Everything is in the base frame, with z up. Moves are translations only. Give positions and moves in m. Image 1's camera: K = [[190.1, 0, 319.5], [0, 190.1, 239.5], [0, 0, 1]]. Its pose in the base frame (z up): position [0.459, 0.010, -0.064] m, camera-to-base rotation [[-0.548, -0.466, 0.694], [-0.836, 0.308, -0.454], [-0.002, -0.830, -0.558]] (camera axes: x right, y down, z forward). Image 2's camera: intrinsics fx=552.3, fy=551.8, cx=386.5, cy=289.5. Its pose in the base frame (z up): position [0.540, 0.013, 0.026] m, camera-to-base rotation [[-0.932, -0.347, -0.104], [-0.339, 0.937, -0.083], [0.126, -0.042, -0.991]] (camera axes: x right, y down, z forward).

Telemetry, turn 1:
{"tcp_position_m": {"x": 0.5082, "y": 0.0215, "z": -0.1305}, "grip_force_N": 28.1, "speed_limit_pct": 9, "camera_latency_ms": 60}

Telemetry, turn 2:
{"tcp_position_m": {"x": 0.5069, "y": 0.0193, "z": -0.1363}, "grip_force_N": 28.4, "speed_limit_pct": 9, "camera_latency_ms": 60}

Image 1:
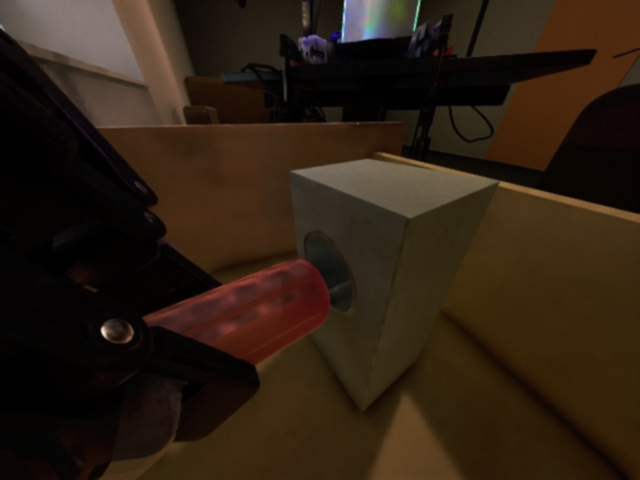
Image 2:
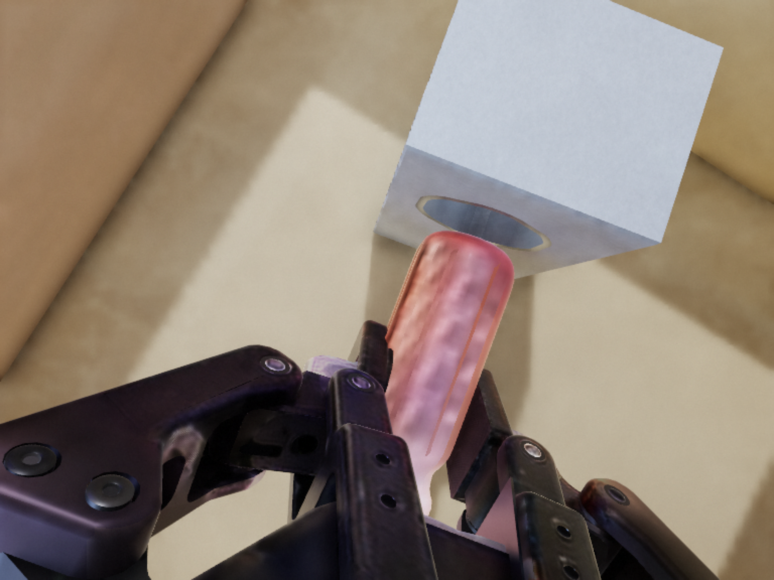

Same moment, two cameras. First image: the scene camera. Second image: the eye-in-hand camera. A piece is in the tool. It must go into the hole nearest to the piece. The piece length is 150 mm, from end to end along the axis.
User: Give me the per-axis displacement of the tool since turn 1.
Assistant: {"x": -0.0013, "y": -0.0022, "z": -0.0058}
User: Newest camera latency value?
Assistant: 60 ms
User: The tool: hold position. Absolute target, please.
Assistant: {"x": 0.5069, "y": 0.0193, "z": -0.1363}
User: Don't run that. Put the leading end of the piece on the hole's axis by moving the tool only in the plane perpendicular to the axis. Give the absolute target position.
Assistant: {"x": 0.5073, "y": 0.0193, "z": -0.1324}
